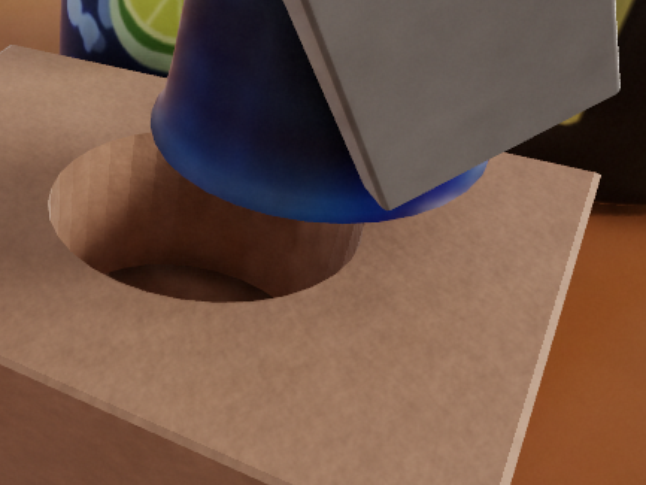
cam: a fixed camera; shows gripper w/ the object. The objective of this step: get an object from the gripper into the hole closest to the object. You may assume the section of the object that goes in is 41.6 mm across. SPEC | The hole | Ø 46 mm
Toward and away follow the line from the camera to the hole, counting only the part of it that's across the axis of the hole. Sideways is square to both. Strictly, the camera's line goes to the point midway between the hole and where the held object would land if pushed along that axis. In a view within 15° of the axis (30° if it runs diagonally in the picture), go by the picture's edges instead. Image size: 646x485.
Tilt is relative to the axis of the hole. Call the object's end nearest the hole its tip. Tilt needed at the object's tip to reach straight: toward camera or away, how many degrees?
Toward, 5°
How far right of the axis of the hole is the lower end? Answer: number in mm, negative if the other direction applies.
13
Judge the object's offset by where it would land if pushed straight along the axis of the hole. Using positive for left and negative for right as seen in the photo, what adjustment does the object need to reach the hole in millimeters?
+13 mm
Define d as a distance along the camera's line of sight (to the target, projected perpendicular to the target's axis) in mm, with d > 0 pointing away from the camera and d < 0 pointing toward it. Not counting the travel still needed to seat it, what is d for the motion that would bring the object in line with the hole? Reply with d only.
3
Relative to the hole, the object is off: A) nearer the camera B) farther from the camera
A
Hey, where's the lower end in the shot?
(311, 123)
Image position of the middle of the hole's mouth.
(198, 205)
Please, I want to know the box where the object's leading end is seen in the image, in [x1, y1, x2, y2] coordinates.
[150, 45, 490, 223]
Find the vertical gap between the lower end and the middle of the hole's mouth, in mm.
18 mm
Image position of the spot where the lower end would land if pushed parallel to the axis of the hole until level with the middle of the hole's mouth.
(286, 229)
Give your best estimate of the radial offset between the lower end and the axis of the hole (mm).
13 mm
